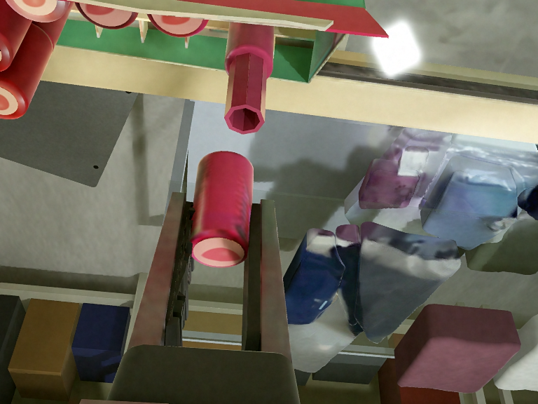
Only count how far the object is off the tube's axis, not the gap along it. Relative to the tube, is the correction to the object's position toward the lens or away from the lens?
Toward the lens
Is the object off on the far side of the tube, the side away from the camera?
Yes
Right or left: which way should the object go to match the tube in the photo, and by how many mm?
Right, 4 mm
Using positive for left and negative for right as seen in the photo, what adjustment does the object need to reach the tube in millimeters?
-4 mm
